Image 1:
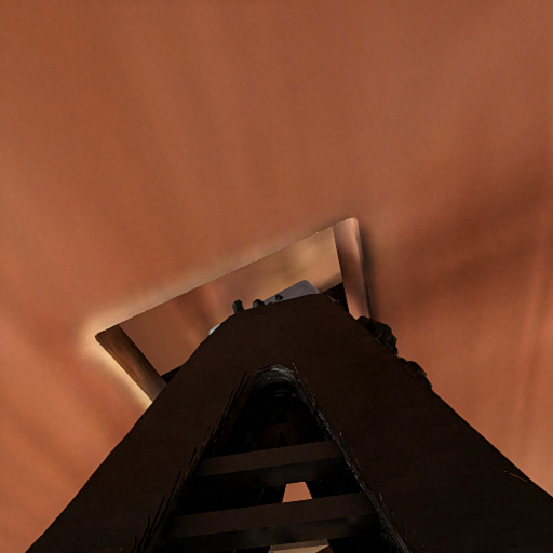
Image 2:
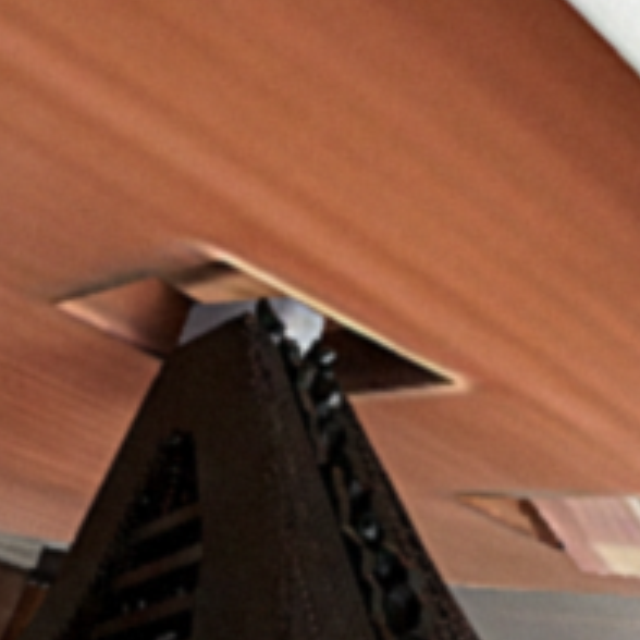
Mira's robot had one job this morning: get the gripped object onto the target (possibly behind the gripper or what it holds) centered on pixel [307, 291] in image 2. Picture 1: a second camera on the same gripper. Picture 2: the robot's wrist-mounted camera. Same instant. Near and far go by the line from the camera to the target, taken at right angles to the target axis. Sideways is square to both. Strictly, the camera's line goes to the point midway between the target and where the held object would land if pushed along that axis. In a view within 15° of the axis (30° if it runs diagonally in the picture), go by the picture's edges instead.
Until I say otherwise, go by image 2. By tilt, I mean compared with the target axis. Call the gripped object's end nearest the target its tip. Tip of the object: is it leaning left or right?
Right.
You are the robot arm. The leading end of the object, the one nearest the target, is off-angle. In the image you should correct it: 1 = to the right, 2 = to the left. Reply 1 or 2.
2
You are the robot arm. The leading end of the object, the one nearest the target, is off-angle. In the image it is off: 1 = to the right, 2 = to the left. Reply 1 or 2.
1
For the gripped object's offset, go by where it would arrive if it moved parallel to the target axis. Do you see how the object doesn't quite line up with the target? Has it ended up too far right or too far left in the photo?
It's ended up too far left.
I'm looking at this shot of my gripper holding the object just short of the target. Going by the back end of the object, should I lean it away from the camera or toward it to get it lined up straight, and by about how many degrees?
Toward the camera, 4°
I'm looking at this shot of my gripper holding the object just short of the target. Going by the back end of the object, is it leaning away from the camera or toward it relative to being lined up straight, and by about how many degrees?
Away from the camera, 4°
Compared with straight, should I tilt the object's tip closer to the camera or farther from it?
Farther from the camera.
